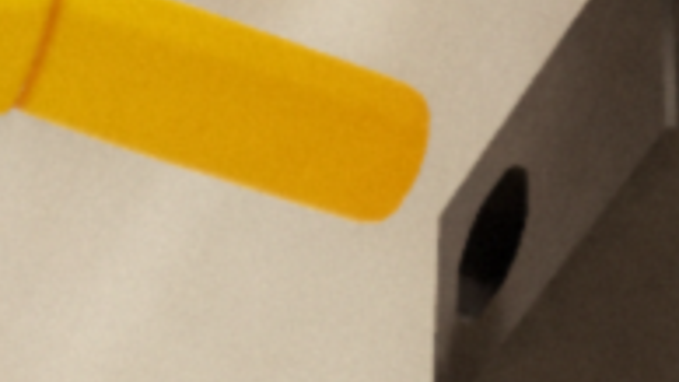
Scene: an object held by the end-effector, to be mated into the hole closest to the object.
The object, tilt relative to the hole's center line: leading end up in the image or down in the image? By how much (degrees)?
0.3° up
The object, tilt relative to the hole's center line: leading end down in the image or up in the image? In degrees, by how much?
0.3° up
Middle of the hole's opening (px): (491, 244)
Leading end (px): (410, 162)
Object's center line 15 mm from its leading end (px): (228, 102)
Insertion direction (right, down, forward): [0.94, 0.30, 0.15]
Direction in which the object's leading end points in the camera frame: [0.95, 0.30, 0.12]
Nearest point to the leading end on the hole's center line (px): (402, 214)
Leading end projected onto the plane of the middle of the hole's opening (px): (498, 192)
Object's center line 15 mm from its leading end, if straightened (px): (229, 101)
